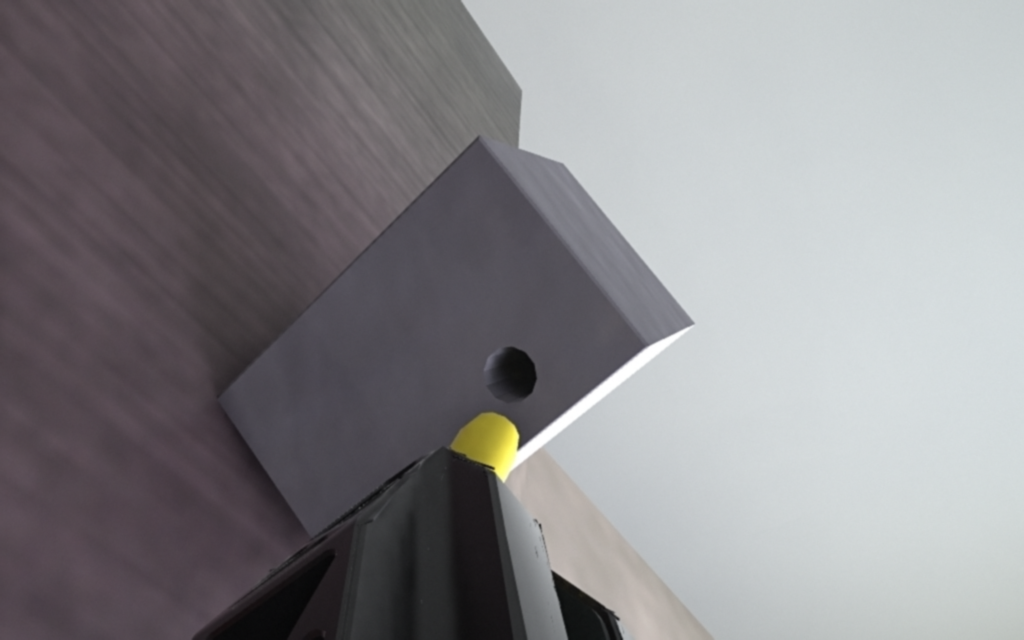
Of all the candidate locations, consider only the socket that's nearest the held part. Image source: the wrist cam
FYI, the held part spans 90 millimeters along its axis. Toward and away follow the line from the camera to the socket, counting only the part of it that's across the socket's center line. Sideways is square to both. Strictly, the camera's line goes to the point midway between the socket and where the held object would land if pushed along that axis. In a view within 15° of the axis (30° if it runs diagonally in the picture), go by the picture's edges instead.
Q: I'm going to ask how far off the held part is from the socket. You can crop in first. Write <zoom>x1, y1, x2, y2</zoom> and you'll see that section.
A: <zoom>430, 260, 680, 510</zoom>
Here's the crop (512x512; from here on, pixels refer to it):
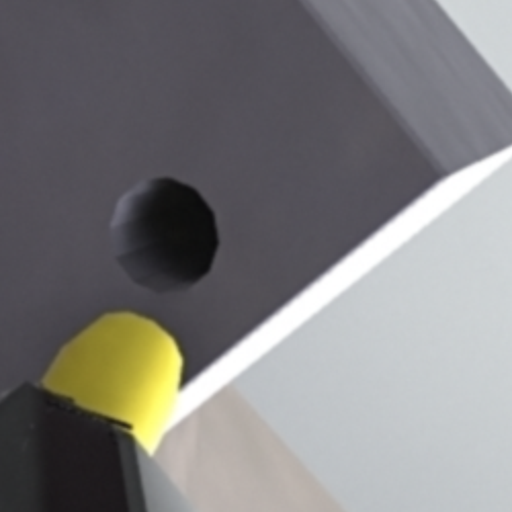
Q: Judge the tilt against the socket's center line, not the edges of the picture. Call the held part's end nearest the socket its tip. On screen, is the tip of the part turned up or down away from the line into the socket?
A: up
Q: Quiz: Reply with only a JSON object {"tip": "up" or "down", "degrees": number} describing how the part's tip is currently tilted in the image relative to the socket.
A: {"tip": "up", "degrees": 25}
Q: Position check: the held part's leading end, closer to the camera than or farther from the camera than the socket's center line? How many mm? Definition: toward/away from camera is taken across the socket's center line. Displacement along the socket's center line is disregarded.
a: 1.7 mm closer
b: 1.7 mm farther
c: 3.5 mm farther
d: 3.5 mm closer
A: d
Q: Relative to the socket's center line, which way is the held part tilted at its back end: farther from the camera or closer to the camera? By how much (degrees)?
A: 16° farther
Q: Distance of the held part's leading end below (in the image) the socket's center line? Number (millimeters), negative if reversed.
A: 6.8
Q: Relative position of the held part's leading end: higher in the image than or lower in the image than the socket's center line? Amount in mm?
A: 6.8 mm lower
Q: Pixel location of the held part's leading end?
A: [134, 351]
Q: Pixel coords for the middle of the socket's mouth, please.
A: [163, 235]
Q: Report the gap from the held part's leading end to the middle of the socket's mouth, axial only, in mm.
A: 20.9
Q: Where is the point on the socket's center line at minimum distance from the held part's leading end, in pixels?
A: [50, 276]
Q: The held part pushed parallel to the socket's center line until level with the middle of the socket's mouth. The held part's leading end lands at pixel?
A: [236, 298]
